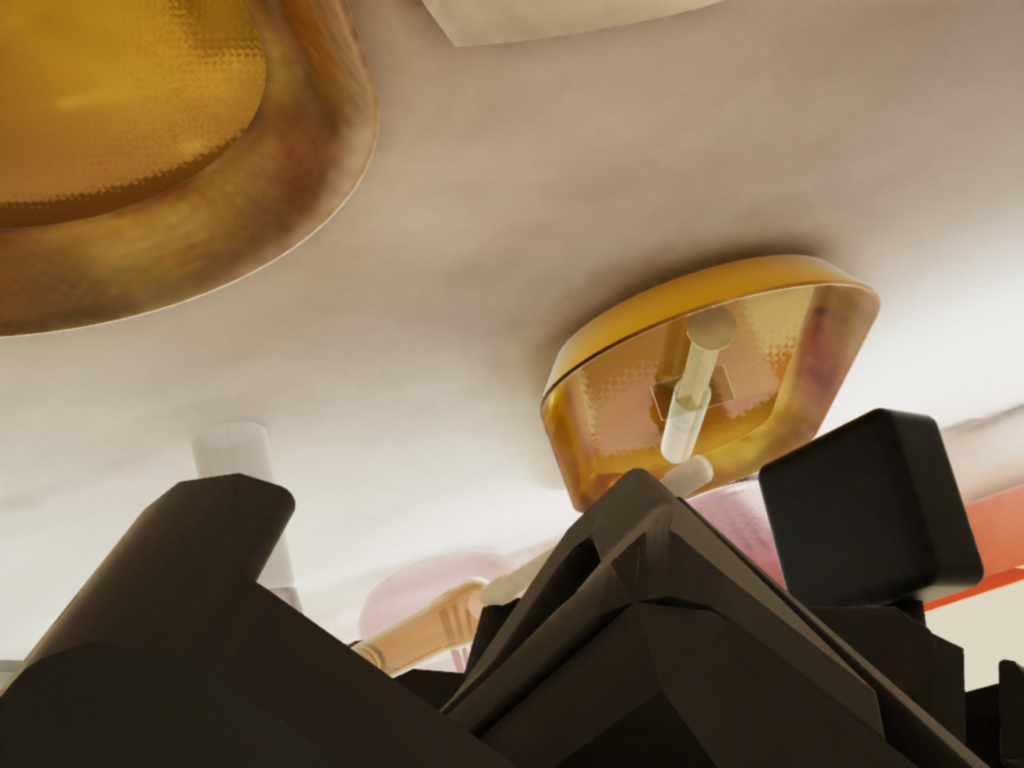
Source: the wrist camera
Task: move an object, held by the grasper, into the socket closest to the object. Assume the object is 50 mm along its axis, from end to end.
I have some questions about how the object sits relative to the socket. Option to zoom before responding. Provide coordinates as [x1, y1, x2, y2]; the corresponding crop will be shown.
[470, 540, 580, 650]
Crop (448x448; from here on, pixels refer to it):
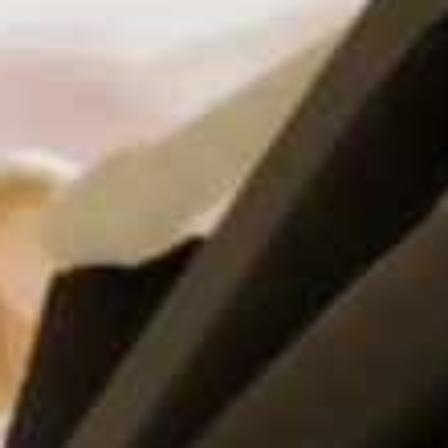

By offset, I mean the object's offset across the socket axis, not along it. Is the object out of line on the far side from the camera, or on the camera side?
On the far side from the camera, 2 mm.

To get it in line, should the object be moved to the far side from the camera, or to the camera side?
To the camera side, 2 mm.

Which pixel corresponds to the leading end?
[82, 236]

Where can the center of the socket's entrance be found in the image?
[44, 269]

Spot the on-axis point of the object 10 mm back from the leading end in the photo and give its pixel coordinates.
[226, 148]

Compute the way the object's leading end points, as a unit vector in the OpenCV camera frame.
[-0.54, 0.45, 0.71]

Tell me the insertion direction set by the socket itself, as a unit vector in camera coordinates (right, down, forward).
[-0.53, 0.46, 0.71]

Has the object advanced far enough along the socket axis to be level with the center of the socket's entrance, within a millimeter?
yes

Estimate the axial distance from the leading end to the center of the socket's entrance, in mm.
0 mm

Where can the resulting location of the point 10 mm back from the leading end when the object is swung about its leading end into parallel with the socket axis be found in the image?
[225, 145]

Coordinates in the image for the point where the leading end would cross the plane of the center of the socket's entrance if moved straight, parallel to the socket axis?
[77, 239]

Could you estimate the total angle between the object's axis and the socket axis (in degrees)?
1°
